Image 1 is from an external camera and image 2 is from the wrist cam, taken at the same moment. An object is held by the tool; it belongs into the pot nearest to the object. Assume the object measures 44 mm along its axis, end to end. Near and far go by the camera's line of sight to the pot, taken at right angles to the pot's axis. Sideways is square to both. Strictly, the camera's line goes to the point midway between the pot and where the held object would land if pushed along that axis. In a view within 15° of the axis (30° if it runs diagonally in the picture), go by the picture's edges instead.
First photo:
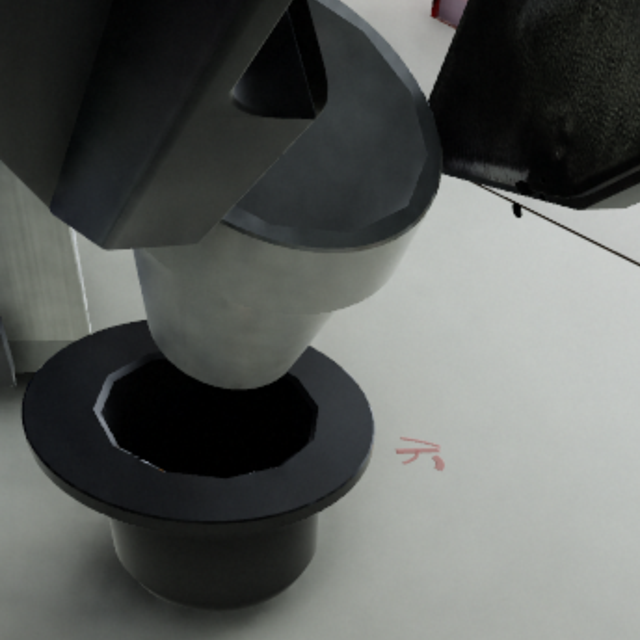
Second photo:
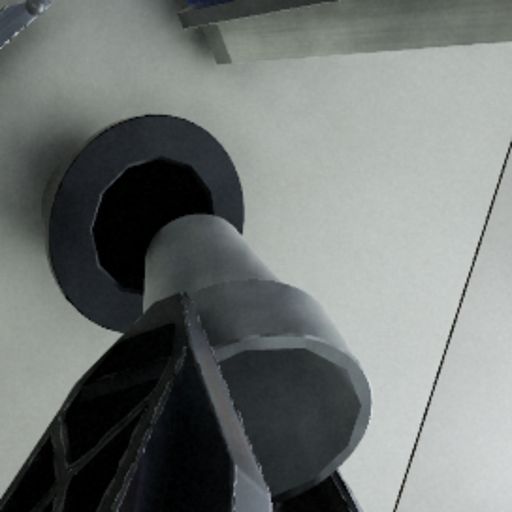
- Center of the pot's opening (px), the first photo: (212,408)
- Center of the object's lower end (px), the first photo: (226,326)
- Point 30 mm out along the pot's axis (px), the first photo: (201,227)
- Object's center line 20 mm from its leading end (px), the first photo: (246,243)
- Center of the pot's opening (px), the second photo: (157,227)
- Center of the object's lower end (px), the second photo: (195,257)
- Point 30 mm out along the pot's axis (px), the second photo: (239,260)
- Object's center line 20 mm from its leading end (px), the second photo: (216,319)
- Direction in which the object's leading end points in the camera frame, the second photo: [-0.16, -0.47, 0.87]
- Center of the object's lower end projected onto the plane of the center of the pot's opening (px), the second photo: (155,240)
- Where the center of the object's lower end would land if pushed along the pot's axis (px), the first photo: (230,414)
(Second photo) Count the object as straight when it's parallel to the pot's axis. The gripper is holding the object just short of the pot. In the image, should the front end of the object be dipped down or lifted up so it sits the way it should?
down
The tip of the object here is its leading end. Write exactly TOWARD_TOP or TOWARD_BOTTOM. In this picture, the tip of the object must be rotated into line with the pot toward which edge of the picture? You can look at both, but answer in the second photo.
TOWARD_BOTTOM
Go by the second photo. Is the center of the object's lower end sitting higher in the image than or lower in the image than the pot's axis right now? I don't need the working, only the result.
Lower
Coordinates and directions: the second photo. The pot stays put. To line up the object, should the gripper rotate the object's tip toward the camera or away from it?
Rotate the tip 13° toward the camera.
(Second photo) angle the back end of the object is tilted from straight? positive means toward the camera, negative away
+13°
